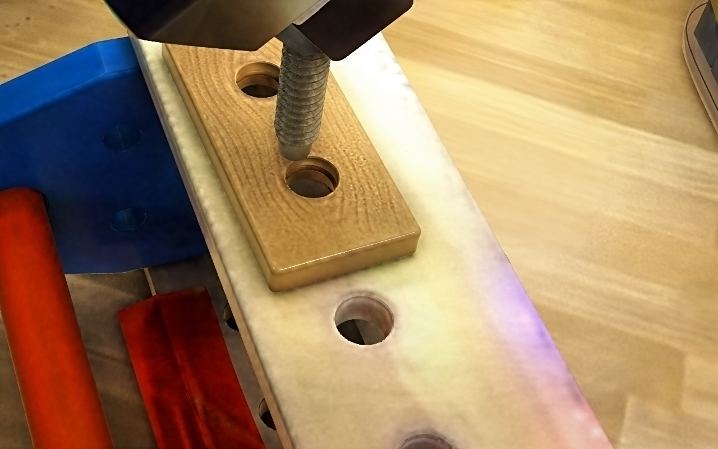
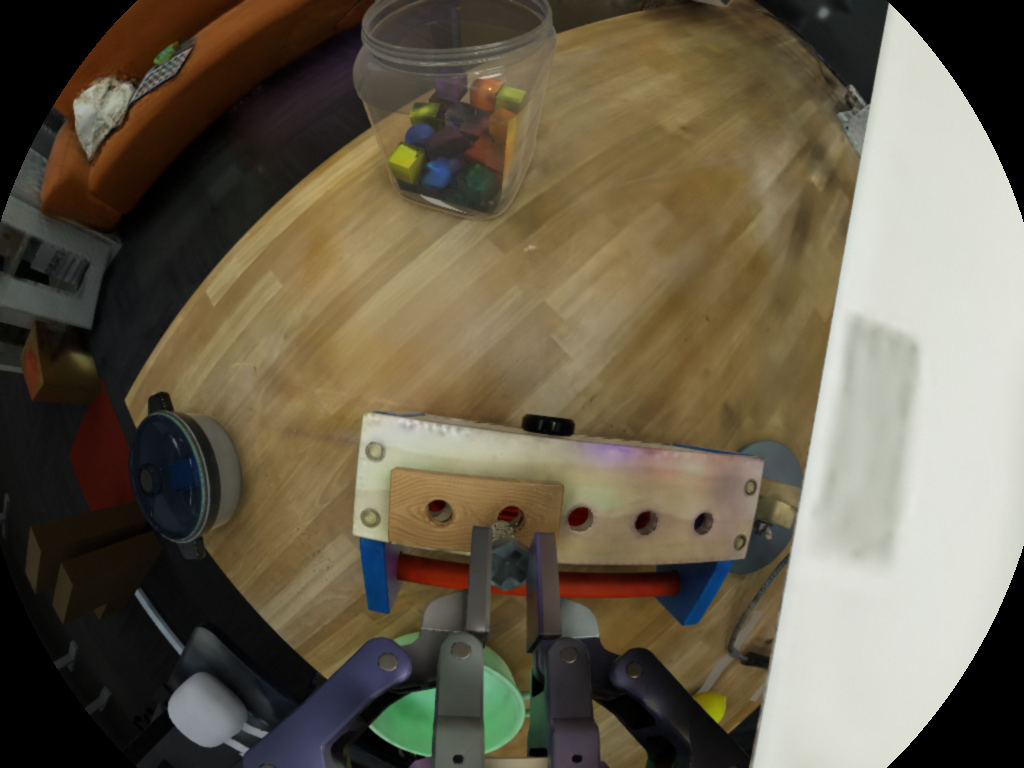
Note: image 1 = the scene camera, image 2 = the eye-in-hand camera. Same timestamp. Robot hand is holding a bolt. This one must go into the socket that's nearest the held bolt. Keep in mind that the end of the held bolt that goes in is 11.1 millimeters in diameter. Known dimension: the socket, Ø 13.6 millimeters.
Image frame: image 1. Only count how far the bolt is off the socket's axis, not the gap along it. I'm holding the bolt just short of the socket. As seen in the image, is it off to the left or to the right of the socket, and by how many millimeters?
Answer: To the left, 5.3 mm
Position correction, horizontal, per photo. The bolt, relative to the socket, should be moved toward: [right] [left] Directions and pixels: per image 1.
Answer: Right
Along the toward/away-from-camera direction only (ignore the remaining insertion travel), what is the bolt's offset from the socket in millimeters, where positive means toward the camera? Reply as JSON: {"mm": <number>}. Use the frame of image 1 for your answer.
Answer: {"mm": -3.5}
